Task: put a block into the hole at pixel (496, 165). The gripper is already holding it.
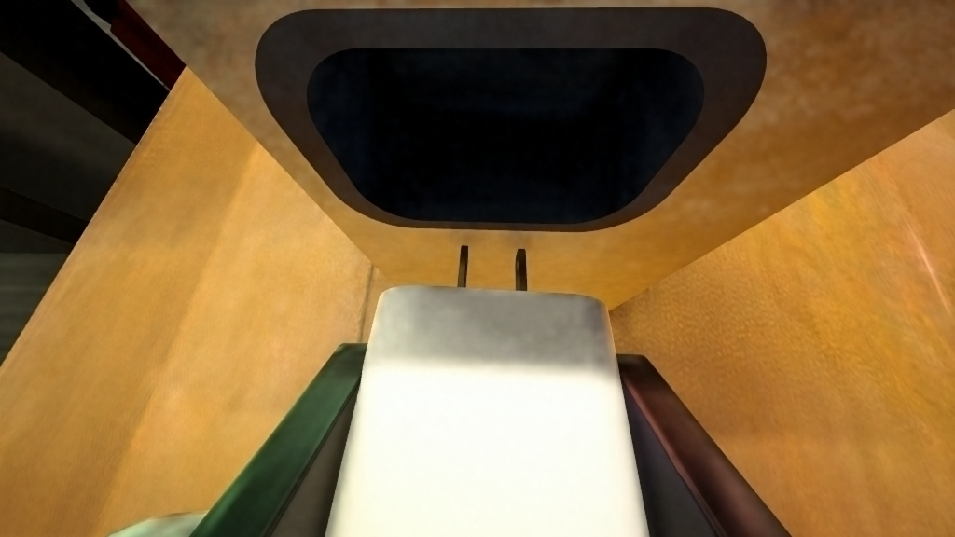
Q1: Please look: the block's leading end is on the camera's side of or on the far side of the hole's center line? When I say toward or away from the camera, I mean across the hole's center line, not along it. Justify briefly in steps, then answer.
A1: Leading end at (492,250), hole at (496,165)
Gap along the axis ≈ 1.1 mm
Pushed straight in, it lands at (492,246)
Its miss has a component of 76.5 px away from the camera
Scale that way ≈ 2.88 px/mm
Offset = 76.5 / 2.88 = 26.6 mm
Answer: Far side

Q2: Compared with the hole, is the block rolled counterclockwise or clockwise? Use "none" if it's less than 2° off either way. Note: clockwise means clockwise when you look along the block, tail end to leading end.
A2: Clockwise

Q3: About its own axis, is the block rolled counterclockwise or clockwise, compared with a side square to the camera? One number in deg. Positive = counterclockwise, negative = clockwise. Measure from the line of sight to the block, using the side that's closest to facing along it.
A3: -3

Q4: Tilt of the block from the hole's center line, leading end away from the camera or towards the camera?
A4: Away

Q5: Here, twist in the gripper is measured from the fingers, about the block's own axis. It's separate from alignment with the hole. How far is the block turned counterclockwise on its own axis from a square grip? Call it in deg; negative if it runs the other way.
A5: -1
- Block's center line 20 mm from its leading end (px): (489,336)
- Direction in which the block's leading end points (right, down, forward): [0.05, -0.87, 0.49]
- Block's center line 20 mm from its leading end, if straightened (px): (490,339)
